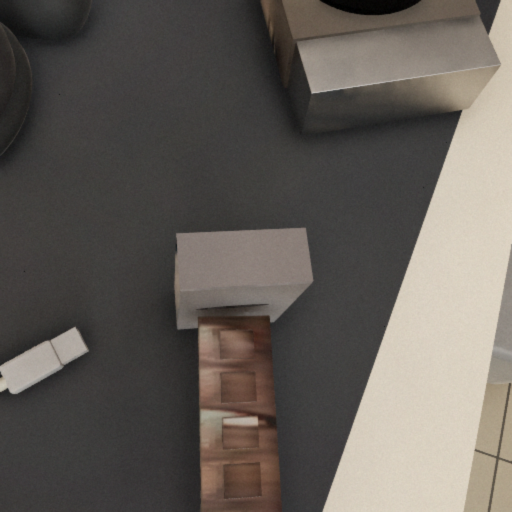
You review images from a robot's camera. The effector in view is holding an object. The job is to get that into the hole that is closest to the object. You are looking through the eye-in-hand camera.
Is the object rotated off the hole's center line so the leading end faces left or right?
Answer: right

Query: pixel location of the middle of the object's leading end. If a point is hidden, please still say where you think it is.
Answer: (234, 316)

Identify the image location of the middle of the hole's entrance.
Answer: (233, 306)

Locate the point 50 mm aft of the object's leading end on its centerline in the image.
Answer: (239, 453)

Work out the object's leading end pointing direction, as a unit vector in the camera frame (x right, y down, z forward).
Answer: [-0.05, -0.94, 0.33]

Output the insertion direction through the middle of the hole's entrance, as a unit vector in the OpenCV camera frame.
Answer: [-0.11, -0.95, 0.30]

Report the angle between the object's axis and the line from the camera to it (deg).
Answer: 77 degrees

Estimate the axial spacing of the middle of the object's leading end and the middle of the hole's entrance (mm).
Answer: 3.8 mm

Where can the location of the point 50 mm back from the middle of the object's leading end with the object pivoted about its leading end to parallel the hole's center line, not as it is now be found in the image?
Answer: (246, 453)

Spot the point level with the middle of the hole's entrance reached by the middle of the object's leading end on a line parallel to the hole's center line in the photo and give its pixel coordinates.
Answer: (233, 306)

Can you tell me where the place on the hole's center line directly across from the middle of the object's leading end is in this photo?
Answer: (233, 316)
